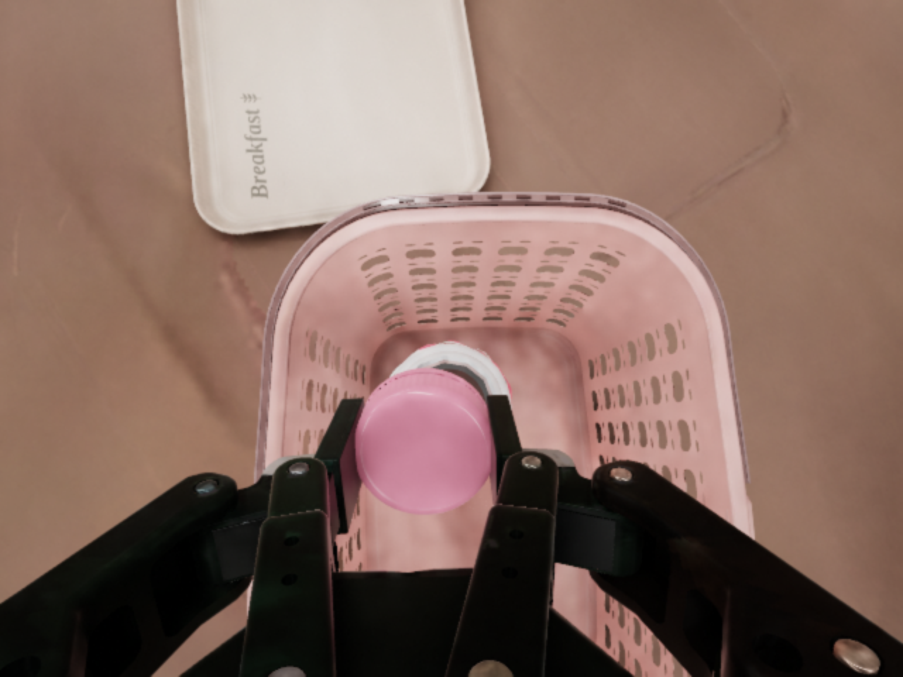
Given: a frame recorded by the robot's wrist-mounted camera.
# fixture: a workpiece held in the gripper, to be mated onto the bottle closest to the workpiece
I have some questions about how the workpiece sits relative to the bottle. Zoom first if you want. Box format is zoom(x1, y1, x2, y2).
zoom(280, 280, 530, 530)
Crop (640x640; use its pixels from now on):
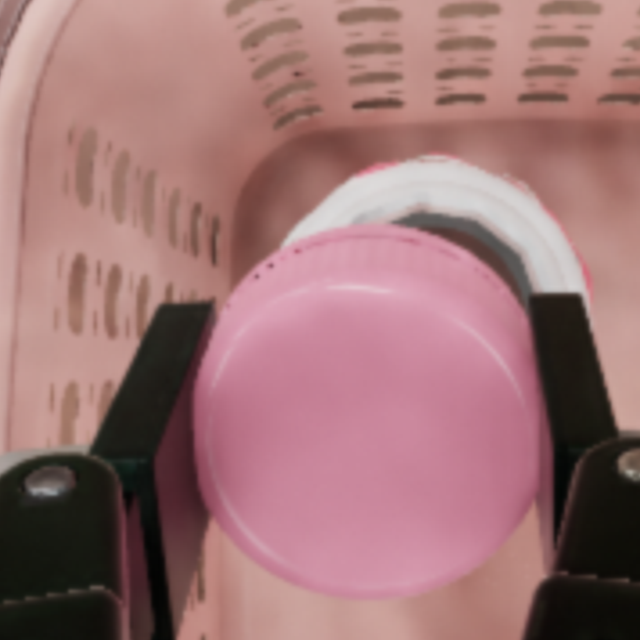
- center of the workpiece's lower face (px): (373, 383)
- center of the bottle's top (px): (431, 320)
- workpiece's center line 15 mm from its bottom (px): (367, 444)
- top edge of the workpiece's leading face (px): (371, 224)
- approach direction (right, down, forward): [-0.01, 0.14, 0.99]
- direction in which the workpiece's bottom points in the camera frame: [0.00, -0.27, 0.96]
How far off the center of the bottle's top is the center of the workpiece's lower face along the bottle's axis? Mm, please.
Can't tell exactly from nearly end-on: probably 12 to 32 mm. A look from the side would help.
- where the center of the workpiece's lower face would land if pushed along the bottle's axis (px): (379, 378)
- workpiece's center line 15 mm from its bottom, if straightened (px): (367, 388)
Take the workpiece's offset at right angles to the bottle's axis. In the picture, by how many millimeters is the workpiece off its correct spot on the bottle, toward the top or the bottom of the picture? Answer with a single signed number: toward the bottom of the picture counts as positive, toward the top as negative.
+7.7 mm
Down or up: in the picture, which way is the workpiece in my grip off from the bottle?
down
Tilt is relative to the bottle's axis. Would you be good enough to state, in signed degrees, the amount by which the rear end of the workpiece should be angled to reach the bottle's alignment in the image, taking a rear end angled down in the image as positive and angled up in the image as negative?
-23°
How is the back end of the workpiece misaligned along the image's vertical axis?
Tilted down
